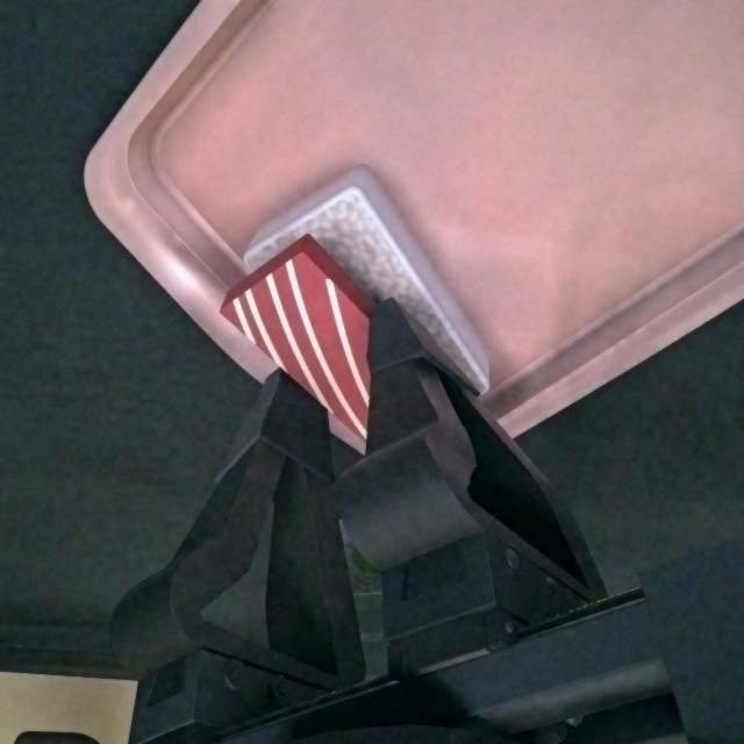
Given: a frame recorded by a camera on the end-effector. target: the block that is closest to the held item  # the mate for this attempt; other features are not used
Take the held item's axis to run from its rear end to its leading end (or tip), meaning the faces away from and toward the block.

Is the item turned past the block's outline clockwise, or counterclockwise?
counterclockwise

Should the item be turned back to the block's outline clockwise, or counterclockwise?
clockwise

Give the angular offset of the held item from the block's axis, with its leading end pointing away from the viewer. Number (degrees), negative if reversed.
-6

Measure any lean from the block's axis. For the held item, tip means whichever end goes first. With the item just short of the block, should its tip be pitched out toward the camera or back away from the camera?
Back away from the camera

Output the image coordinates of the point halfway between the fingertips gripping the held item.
[349, 345]

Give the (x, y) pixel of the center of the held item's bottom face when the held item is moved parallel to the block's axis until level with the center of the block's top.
[367, 336]

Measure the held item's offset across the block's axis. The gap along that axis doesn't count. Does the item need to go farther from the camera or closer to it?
Closer to the camera, by 2.7 mm.

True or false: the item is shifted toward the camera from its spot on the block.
False

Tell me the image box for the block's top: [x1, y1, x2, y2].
[239, 187, 492, 442]

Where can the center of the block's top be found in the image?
[370, 328]

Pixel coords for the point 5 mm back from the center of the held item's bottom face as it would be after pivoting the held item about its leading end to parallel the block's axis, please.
[360, 367]
